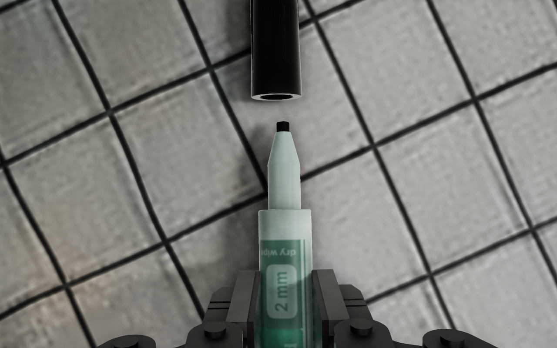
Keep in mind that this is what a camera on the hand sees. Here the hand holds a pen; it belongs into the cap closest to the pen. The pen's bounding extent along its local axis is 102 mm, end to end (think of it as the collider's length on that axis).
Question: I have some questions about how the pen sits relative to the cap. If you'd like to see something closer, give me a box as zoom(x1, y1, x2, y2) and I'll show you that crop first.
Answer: zoom(220, 70, 350, 200)
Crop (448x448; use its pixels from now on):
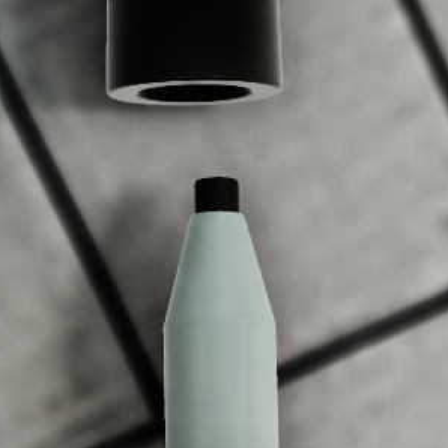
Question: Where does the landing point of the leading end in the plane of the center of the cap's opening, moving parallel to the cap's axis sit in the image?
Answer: (214, 93)
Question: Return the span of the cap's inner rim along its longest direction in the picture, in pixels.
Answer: 113 px
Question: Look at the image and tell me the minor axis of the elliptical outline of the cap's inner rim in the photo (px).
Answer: 17 px
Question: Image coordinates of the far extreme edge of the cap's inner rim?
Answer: (195, 101)
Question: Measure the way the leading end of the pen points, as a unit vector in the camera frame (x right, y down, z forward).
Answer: [-0.02, -0.99, 0.11]
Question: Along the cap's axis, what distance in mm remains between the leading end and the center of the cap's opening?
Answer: 8.0 mm
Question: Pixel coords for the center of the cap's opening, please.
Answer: (194, 93)
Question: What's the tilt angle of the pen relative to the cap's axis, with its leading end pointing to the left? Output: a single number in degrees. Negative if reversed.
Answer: 0
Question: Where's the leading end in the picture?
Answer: (216, 181)
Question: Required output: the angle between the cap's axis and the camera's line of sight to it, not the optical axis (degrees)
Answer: 82 deg
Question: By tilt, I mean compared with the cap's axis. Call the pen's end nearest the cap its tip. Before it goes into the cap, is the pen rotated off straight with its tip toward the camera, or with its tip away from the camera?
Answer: It's rotated with its tip away from the camera.
